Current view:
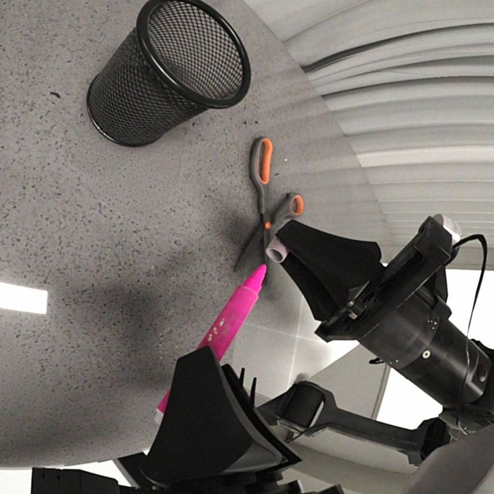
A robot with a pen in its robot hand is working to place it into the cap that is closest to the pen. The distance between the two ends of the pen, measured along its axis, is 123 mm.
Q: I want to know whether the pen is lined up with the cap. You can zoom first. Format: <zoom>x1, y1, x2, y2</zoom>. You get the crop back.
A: <zoom>210, 210, 310, 310</zoom>
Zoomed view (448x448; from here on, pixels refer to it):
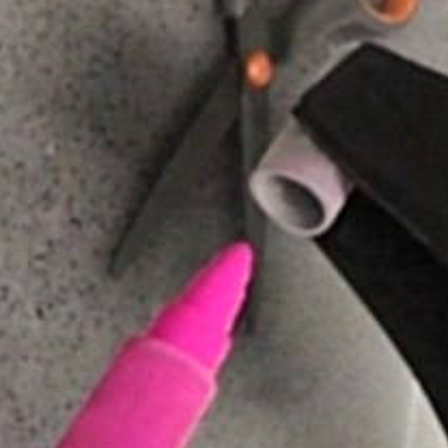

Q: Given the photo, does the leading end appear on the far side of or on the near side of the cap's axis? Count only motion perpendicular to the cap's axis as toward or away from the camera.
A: Far side

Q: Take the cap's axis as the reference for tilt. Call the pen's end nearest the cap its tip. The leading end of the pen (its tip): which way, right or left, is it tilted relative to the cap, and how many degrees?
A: Left, 2.3°

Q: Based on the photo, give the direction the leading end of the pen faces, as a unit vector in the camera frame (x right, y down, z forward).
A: [0.47, -0.68, 0.57]

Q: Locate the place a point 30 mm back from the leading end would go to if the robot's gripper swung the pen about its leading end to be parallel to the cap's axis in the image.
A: (145, 392)

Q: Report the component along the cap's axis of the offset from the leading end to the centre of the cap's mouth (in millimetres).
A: 10.7 mm

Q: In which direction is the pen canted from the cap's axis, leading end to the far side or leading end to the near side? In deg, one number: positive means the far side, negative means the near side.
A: 1.8

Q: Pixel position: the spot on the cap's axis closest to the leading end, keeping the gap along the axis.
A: (260, 249)

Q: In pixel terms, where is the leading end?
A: (244, 245)

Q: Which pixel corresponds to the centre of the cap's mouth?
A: (291, 202)
